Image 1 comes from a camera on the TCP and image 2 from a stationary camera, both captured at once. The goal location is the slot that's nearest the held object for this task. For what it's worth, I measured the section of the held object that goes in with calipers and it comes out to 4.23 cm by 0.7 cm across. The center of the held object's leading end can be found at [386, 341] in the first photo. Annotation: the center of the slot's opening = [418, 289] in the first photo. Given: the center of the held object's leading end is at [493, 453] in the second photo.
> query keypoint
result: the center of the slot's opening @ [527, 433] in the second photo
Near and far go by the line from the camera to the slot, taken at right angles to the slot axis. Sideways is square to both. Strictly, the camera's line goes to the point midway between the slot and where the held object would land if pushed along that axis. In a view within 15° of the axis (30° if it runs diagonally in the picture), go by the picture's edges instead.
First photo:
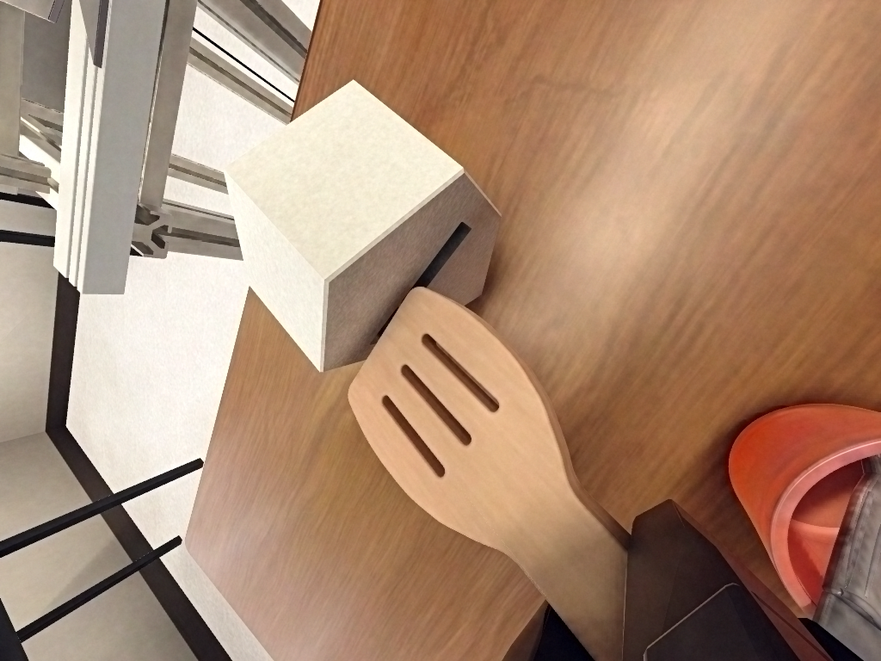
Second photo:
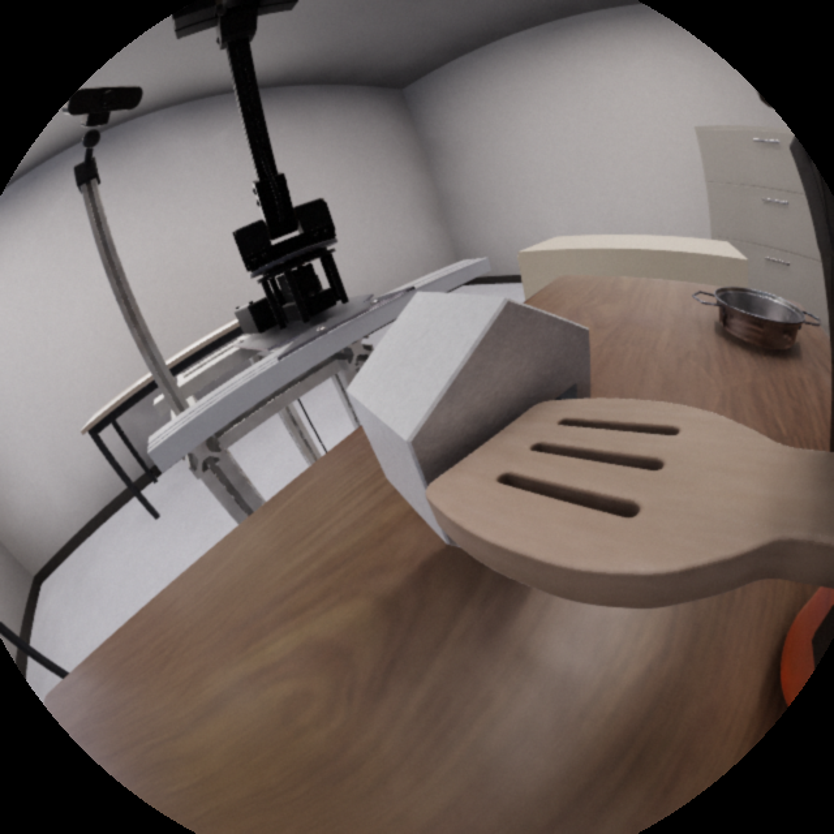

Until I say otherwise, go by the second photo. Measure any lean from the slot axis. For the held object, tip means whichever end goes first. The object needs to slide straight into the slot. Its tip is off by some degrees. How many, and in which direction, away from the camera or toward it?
7 degrees, away from the camera.

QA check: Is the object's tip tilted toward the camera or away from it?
The tip is tilted 7° away from the camera.

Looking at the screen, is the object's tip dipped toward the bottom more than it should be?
Yes

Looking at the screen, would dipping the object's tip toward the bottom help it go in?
No

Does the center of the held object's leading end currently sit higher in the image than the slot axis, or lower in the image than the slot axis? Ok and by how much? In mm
7.7 mm lower

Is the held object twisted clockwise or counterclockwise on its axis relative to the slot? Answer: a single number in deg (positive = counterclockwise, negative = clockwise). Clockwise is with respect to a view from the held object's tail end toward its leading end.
-4

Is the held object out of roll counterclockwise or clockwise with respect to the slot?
clockwise

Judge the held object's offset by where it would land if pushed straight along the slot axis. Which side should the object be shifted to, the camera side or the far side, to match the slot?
The far side, 14.5 mm.

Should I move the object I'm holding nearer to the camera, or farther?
I should move it farther.

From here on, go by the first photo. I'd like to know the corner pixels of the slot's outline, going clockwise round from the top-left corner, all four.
[461, 221], [472, 228], [384, 341], [368, 345]

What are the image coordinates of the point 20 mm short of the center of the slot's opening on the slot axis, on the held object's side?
[468, 338]

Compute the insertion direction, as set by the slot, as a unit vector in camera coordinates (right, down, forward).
[-0.68, -0.69, 0.24]

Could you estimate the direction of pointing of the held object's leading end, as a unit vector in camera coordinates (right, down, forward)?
[-0.64, -0.59, 0.50]

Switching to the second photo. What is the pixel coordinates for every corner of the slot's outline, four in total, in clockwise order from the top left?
[457, 469], [576, 382], [577, 406], [464, 494]

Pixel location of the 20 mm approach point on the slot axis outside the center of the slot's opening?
[593, 468]

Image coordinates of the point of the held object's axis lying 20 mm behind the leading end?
[575, 469]

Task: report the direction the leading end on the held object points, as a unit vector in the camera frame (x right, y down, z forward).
[-0.52, -0.06, 0.85]

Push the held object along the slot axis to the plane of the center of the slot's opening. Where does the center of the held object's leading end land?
[479, 444]

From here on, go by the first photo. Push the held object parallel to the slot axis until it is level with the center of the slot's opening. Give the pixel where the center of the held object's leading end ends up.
[375, 329]
